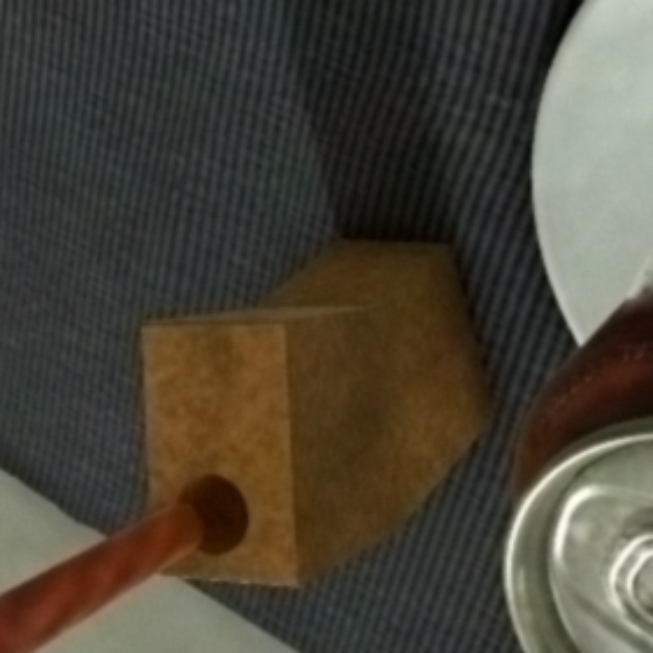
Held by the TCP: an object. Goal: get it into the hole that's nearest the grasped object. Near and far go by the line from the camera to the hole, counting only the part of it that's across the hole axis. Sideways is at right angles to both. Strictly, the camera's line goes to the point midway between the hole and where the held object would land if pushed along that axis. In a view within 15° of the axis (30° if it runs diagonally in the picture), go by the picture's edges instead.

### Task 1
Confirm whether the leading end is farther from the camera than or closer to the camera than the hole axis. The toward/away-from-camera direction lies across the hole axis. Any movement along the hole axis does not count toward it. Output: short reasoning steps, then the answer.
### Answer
Leading end at (181, 527), hole at (211, 514)
Gap along the axis ≈ 7.9 mm
Pushed straight in, it lands at (201, 519)
Its miss has a component of 11.8 px farther from the camera
Scale that way ≈ 5.05 px/mm
Offset = 11.8 / 5.05 = 2.3 mm
Answer: farther
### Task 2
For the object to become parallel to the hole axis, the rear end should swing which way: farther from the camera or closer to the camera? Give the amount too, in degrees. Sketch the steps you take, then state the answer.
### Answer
Leading end at (181, 527)
50 mm back along its center line: (78, 587)
If it were straight, that would be at (24, 590)
The difference has a component of 48.6 px closer to the camera
At about 5.92 px/mm, that's 48.6 / 5.92 = 8.2 mm
Its rear end leans asin(8.2 / 50) = 9° that way, so its leading end points farther from the camera
Answer: 9° farther
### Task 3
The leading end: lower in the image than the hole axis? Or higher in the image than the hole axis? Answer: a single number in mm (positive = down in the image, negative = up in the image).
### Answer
0.2
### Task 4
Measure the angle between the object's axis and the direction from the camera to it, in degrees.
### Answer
19
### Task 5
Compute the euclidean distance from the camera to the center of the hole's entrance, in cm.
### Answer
26.7 cm
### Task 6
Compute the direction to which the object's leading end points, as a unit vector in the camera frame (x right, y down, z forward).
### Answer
[0.35, 0.04, 0.94]
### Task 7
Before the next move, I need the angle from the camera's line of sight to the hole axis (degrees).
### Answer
27
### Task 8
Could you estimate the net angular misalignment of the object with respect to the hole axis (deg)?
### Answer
10
